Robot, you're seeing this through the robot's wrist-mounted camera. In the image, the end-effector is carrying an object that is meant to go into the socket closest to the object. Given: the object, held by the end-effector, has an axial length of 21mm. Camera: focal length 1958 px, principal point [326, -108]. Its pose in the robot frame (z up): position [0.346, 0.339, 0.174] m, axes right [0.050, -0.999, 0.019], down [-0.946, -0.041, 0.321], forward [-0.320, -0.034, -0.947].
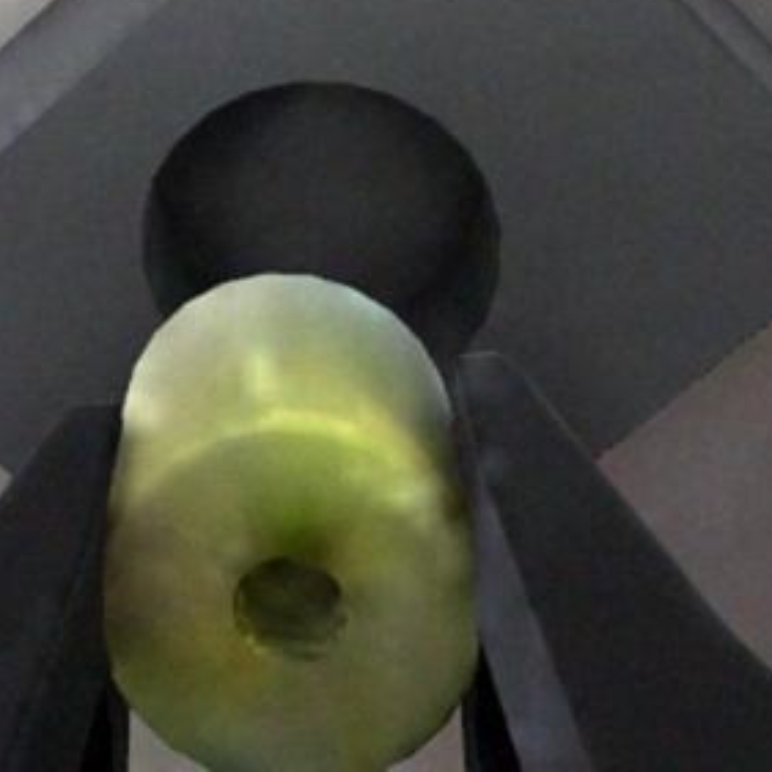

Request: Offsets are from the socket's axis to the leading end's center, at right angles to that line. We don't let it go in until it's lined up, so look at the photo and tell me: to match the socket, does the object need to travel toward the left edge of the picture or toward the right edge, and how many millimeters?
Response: Toward the right edge, 2 mm
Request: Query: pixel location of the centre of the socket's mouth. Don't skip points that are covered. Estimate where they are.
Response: [322, 249]
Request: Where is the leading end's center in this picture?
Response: [289, 435]
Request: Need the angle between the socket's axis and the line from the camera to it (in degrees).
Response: 29
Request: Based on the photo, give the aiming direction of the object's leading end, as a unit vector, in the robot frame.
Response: [-0.21, -0.01, -0.98]
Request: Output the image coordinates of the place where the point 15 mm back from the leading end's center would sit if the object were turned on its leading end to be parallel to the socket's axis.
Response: [289, 602]
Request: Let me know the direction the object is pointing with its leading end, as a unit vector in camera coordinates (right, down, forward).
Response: [-0.02, -0.12, 0.99]
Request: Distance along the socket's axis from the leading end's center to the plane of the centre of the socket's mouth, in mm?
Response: 23 mm
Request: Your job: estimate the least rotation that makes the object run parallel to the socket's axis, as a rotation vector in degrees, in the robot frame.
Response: [1, -12, 0]
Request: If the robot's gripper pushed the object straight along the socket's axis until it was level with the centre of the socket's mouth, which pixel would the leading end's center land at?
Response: [288, 245]
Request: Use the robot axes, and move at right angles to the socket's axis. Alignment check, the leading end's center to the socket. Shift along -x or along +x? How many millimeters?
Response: 0 mm
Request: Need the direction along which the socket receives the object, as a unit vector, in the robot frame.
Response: [0.00, 0.00, -1.00]
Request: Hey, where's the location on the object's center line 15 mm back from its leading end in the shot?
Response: [288, 548]
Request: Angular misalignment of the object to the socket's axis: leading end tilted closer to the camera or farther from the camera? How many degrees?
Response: 12 degrees farther
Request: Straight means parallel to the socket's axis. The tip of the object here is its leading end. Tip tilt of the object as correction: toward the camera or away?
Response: As correction, the tip should be tilted 12° toward the camera.
